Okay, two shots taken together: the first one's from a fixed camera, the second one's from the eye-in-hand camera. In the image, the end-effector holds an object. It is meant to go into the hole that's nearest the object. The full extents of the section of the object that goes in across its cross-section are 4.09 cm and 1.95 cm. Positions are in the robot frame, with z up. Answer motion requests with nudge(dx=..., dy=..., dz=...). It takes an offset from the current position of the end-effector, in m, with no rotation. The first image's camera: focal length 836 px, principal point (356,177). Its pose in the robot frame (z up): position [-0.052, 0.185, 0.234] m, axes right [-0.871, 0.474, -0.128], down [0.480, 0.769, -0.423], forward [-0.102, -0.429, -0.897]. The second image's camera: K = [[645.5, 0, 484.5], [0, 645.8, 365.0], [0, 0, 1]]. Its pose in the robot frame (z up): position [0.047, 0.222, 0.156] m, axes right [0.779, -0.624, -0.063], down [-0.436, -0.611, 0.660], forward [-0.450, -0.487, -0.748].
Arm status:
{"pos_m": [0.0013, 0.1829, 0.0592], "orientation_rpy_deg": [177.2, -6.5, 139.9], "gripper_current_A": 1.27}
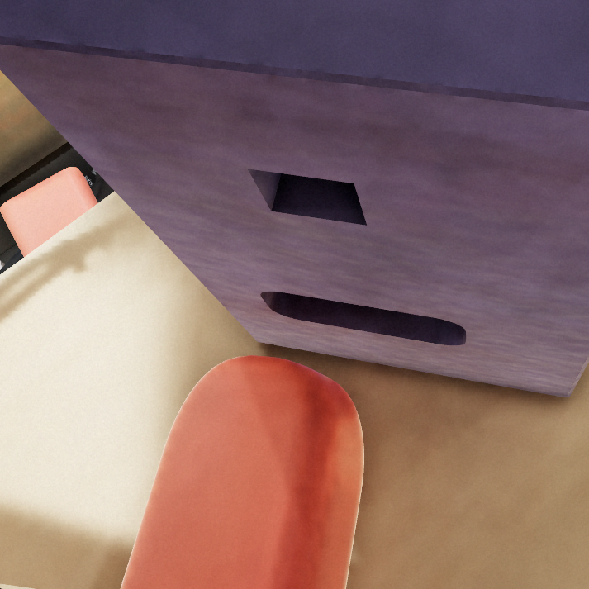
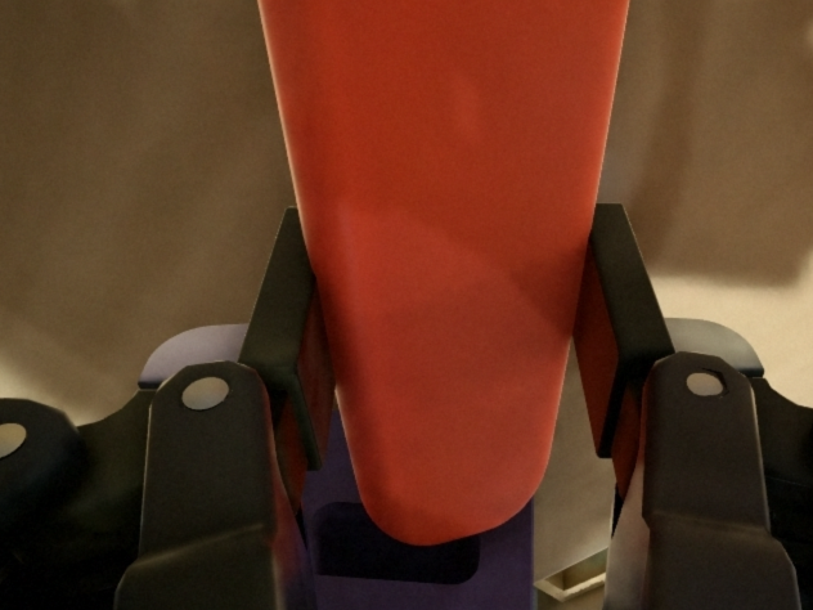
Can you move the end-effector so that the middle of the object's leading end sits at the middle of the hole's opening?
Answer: nudge(dx=-0.0183, dy=0.0003, dz=0.0015)
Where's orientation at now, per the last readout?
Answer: [177.2, -6.5, 139.9]
